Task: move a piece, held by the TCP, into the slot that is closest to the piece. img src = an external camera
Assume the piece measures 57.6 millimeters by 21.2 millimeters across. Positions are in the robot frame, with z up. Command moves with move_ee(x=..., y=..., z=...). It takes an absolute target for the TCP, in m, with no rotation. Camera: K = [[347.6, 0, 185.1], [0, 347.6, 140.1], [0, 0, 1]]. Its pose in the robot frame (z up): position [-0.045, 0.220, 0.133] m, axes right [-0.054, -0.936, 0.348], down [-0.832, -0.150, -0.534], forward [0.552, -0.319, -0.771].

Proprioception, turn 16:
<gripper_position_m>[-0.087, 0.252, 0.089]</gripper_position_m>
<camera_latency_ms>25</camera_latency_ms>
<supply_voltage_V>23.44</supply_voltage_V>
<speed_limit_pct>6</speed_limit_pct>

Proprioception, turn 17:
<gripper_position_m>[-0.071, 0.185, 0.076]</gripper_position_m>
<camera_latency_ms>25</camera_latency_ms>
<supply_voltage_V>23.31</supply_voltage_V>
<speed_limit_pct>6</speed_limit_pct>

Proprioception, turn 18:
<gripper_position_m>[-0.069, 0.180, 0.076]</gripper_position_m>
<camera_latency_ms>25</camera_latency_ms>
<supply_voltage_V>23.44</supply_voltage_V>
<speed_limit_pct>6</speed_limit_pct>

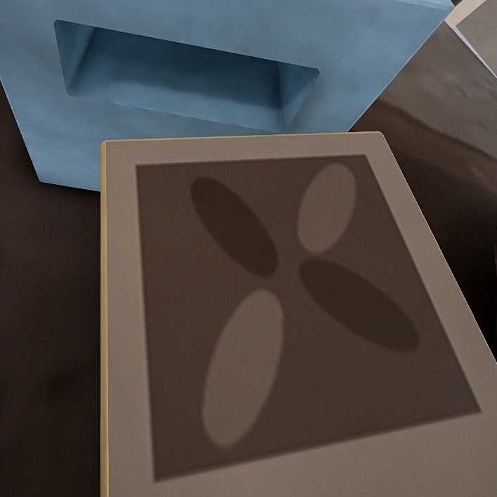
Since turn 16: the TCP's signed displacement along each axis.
[0.018, -0.072, -0.013]

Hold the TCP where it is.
move_ee(x=-0.069, y=0.180, z=0.076)

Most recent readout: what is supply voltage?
23.44 V
